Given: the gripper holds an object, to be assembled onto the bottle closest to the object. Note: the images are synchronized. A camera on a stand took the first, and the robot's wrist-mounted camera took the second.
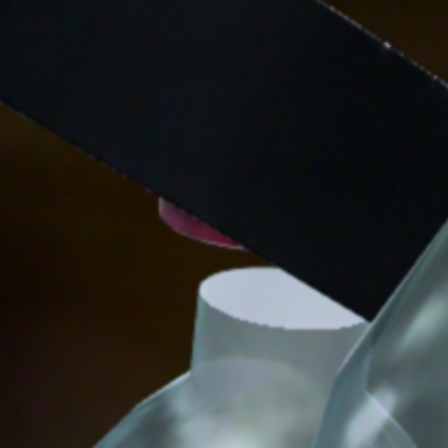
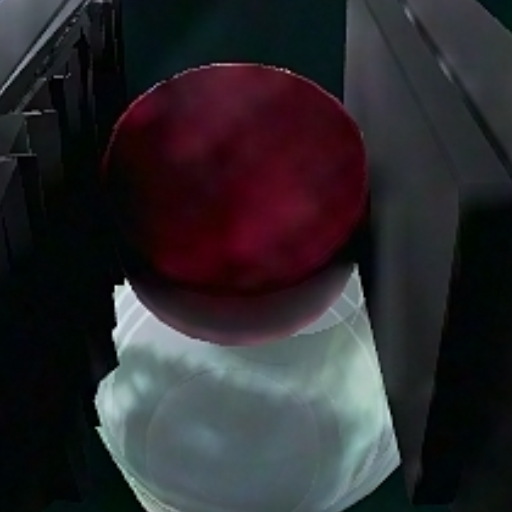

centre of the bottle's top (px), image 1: [288, 297]
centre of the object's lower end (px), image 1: [259, 228]
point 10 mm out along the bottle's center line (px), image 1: [296, 220]
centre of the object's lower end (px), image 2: [238, 235]
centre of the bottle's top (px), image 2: [285, 245]
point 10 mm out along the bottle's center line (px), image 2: [296, 203]
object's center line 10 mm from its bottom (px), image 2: [236, 186]
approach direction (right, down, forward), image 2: [-0.12, 0.56, 0.82]
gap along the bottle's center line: 7.1 mm
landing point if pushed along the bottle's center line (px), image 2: [235, 263]
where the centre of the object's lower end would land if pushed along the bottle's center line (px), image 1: [253, 281]
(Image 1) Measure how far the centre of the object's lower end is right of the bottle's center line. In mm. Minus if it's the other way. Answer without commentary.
-4.5
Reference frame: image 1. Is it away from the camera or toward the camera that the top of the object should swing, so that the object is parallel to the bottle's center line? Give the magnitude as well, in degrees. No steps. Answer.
toward, 4 degrees
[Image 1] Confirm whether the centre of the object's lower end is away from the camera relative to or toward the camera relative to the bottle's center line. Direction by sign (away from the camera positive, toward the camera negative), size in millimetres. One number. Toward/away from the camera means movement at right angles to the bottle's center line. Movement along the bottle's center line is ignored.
4.5
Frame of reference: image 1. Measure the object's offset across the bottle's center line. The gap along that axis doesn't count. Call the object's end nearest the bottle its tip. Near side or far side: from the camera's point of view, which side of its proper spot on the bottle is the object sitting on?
Far side
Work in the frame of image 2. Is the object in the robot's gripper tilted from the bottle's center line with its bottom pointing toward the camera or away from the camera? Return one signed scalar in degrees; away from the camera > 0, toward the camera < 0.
0
